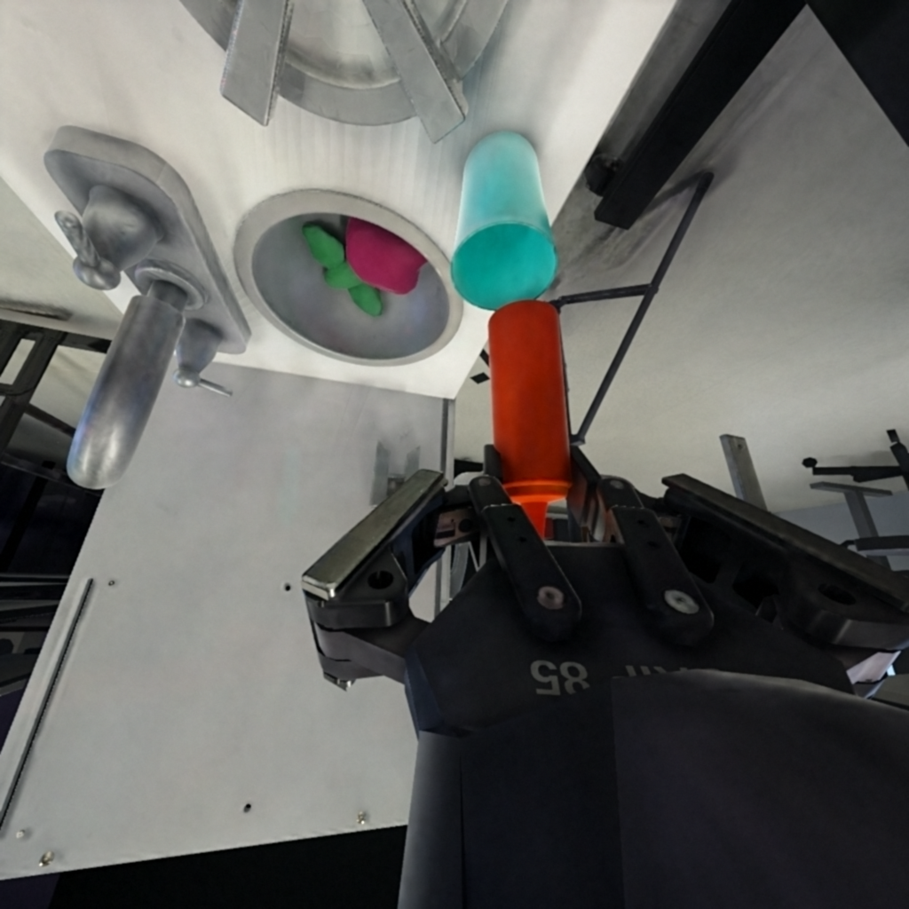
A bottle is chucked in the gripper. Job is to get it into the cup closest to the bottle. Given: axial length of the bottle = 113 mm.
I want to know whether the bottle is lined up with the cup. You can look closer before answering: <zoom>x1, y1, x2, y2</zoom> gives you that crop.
<zoom>310, 140, 780, 610</zoom>
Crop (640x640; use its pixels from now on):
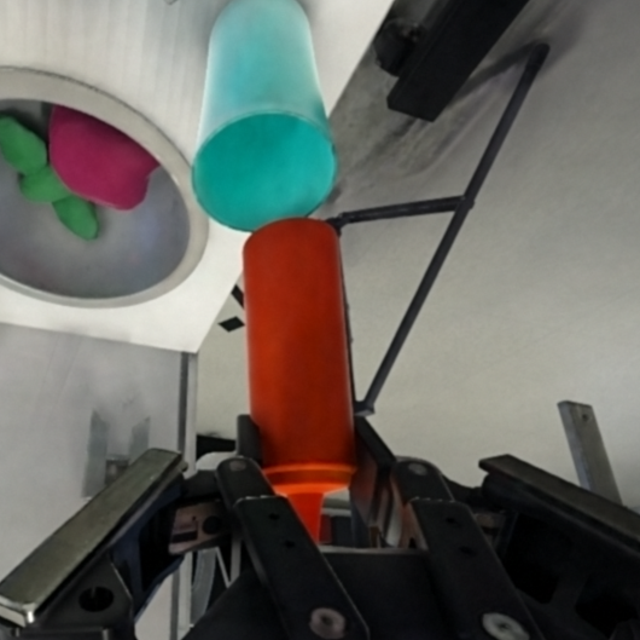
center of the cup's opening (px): (262, 180)
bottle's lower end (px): (288, 246)
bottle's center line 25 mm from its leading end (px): (292, 306)
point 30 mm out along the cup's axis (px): (264, 253)
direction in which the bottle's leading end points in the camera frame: [-0.01, -0.97, 0.23]
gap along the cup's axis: 6.2 mm
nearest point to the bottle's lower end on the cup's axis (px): (263, 194)
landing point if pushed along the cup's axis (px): (288, 233)

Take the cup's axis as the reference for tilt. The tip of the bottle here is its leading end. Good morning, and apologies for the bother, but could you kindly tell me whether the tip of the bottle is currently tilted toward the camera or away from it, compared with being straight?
Toward

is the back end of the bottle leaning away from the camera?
yes

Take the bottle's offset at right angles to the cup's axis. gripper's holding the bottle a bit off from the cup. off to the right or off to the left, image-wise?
to the right

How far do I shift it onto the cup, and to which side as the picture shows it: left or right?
8.4 mm to the left

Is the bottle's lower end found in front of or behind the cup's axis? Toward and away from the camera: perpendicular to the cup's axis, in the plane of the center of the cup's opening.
behind

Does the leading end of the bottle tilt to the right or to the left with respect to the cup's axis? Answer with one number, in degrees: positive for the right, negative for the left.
-1

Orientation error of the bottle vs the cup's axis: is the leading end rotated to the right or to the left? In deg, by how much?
left, 1 degree
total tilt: 7 degrees
